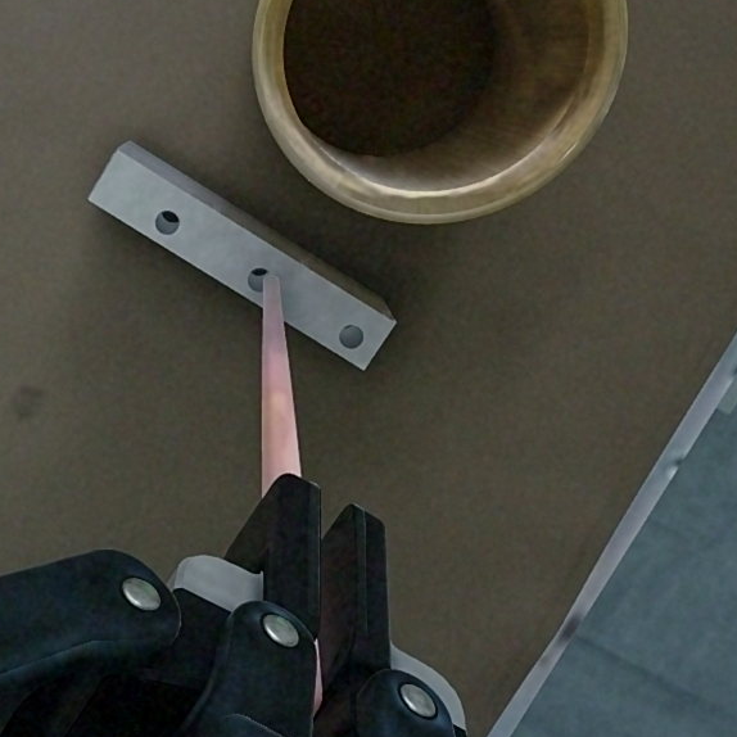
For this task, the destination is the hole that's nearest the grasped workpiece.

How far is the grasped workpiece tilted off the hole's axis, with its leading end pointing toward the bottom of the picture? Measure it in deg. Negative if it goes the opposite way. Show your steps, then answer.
Leading end at [270, 280]
50 mm back along its center line: [273, 326]
If it were straight, that would be at [274, 313]
The difference has a component of 13.8 px toward the bottom of the picture
At about 3.69 px/mm, that's 13.8 / 3.69 = 3.7 mm
Its back end leans asin(3.7 / 50) = 4° that way, so its leading end points toward the top of the picture
Answer: -4

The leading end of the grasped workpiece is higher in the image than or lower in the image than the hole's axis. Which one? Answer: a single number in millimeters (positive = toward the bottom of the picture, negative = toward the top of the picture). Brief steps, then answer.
Leading end at [270, 280], hole at [259, 280]
Gap along the axis ≈ 1.2 mm
Pushed straight in, it lands at [270, 279]
Its miss has a component of 0.4 px toward the top of the picture
Scale that way ≈ 3.22 px/mm
Offset = 0.4 / 3.22 = 0.1 mm
Answer: -0.1
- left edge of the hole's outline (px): [247, 280]
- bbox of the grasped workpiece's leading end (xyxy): [263, 273, 278, 287]
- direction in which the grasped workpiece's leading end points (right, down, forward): [0.05, -0.26, 0.96]
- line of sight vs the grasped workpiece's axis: 14°
